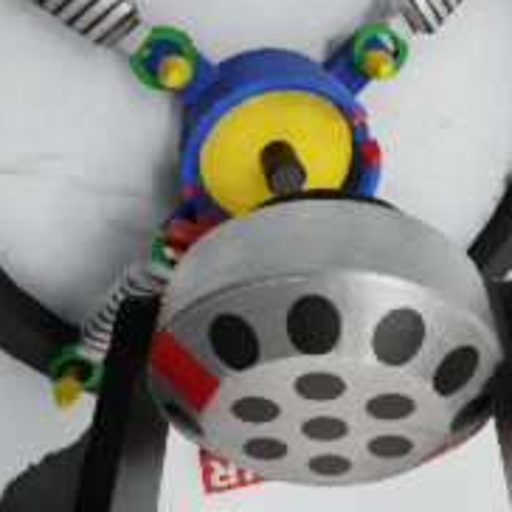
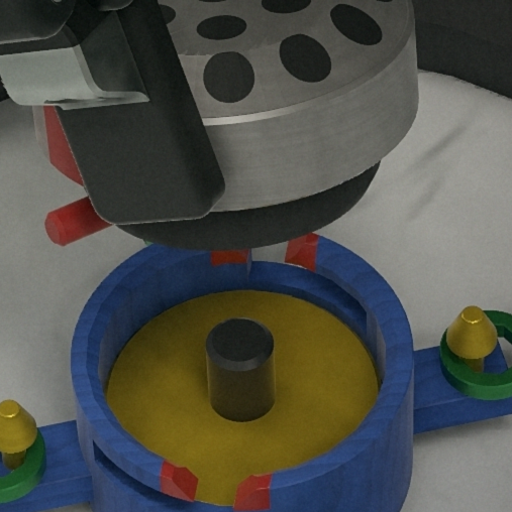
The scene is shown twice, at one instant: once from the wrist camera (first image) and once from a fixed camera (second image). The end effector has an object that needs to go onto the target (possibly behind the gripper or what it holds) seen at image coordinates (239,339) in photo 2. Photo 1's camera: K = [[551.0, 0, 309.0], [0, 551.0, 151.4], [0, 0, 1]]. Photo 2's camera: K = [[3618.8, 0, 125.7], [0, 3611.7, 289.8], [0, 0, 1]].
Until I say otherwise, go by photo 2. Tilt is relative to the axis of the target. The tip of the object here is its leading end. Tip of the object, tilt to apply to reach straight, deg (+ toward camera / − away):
-18°
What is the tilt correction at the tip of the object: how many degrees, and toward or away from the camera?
18° away from the camera
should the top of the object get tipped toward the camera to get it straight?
yes
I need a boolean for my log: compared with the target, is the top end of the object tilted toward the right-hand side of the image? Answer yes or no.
no
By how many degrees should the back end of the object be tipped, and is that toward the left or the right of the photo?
2°, toward the right.
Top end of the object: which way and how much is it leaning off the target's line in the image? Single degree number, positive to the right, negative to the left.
-2°
